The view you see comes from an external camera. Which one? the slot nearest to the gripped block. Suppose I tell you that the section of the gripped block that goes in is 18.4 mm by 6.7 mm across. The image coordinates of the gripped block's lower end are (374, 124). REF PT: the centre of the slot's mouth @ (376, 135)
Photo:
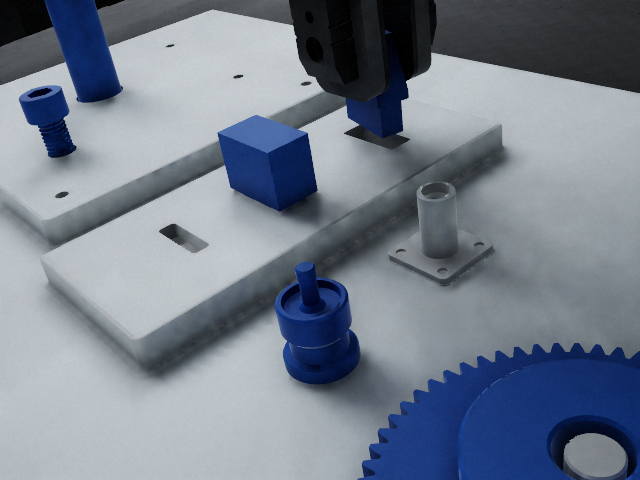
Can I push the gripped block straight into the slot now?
No. Roll the gripped block 14° counterclockwise, as seen from its back end. Then push it straight in.
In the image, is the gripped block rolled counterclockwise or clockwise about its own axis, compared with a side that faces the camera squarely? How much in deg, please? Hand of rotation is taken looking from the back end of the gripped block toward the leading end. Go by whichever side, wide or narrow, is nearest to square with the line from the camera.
30° counterclockwise
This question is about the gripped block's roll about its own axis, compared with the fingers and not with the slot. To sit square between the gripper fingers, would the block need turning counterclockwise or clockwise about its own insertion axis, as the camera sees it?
Counterclockwise
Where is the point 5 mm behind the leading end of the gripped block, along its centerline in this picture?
(373, 107)
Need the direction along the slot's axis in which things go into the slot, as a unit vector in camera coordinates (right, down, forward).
[0.15, 0.83, 0.53]
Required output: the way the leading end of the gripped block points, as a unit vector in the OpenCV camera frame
[0.12, 0.83, 0.54]
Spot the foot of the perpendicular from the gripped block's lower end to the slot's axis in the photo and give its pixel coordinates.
(375, 123)
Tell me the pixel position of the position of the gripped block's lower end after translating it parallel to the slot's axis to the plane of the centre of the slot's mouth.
(376, 136)
